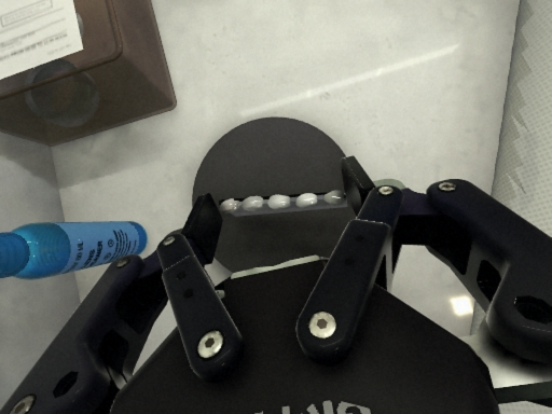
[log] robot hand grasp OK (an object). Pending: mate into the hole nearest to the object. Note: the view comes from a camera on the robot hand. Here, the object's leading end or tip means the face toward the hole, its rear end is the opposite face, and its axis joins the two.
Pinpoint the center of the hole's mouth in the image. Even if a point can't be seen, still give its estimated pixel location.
(271, 199)

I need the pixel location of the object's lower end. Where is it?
(288, 210)

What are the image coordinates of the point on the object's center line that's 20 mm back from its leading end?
(282, 205)

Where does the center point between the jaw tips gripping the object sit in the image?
(277, 183)

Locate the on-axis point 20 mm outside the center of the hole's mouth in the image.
(267, 196)

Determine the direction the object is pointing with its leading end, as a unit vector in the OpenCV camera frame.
[0.24, 0.17, 0.96]

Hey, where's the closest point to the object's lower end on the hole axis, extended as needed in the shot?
(270, 198)

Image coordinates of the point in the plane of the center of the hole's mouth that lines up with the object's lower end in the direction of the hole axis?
(289, 210)

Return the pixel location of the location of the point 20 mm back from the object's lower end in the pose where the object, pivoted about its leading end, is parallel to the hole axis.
(286, 209)

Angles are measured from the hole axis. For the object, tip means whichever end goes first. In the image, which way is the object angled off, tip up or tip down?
Tip down

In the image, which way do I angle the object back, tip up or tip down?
Tip up

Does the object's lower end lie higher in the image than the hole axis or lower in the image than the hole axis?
Lower

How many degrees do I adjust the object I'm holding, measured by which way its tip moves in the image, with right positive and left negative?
-8°

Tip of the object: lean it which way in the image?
Left
